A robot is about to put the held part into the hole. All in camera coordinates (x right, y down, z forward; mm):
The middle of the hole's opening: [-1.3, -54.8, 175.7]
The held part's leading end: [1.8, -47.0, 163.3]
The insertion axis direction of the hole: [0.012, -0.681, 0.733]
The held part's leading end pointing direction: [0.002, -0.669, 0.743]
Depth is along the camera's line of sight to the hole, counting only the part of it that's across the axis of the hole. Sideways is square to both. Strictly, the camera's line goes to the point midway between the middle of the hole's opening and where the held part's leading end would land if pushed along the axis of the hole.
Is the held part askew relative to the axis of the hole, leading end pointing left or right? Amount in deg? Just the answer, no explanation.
1° left
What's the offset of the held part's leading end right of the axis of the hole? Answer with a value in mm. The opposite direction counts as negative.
3
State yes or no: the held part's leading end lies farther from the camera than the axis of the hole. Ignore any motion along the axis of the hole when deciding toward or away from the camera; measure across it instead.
No
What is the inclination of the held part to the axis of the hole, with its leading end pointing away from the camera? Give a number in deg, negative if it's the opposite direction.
1
